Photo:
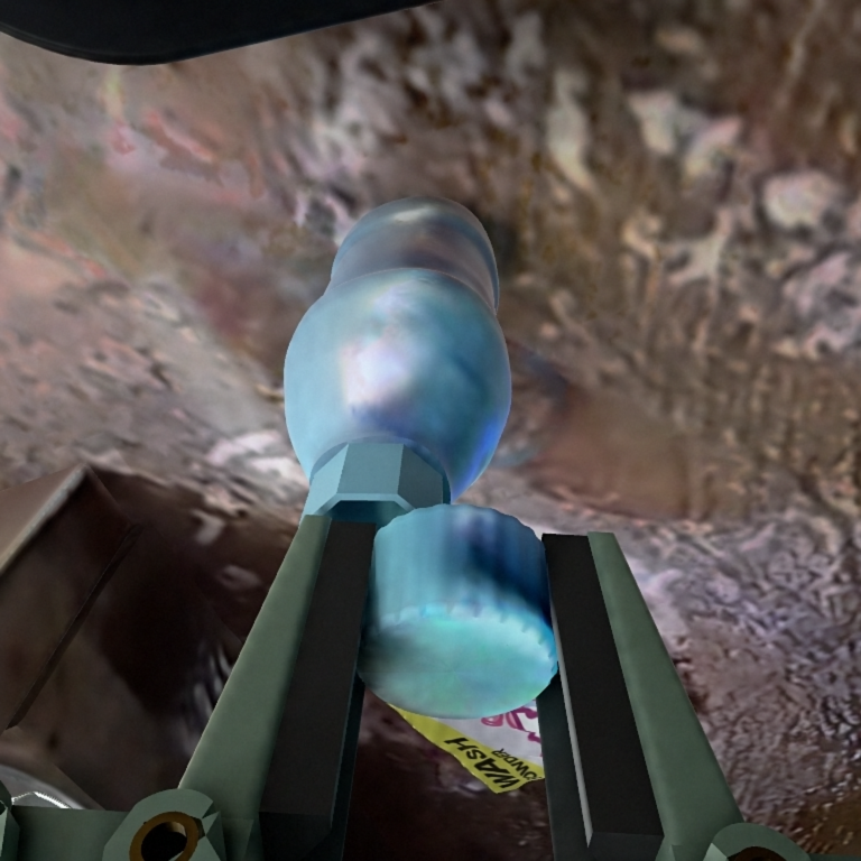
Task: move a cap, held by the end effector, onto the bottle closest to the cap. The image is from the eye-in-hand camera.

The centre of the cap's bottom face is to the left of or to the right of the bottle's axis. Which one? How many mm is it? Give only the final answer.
Right, 15.0 mm
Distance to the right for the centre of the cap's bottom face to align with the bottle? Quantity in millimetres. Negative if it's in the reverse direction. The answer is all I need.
-15.0
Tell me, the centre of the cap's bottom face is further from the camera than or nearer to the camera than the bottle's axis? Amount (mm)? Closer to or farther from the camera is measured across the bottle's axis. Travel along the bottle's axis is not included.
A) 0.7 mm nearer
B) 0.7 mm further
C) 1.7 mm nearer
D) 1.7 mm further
C
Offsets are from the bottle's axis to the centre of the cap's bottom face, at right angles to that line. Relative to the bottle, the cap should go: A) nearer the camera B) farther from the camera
B
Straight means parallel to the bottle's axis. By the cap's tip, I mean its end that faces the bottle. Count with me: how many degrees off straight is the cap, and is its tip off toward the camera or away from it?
10 degrees, toward the camera.
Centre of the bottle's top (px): (371, 550)
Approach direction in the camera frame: [0.03, -0.51, 0.86]
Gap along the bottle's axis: 4.4 mm
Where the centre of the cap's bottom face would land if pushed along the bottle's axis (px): (456, 549)
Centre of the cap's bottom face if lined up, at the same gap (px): (368, 567)
